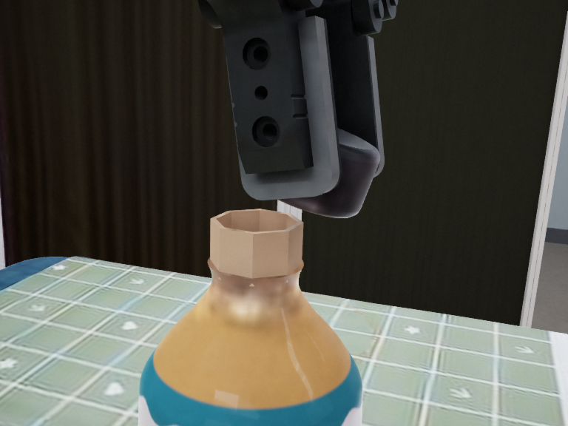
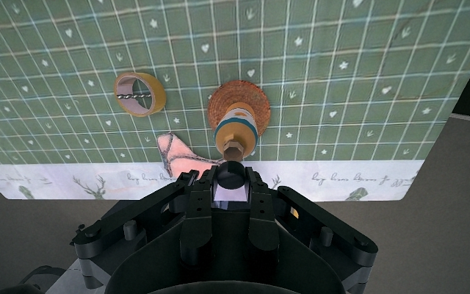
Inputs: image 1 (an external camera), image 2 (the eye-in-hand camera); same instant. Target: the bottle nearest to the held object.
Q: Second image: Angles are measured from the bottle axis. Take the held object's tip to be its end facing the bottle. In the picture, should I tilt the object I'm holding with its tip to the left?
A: No

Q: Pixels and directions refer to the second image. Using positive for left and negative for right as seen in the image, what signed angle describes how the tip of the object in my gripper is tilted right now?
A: 6.7°

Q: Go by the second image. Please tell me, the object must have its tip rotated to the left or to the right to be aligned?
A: To the right.

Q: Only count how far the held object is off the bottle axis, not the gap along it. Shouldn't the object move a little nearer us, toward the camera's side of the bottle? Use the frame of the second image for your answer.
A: Yes

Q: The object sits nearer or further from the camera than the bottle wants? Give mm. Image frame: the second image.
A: Further, 12.6 mm.

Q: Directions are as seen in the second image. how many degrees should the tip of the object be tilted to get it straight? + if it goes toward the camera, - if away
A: -14.8°
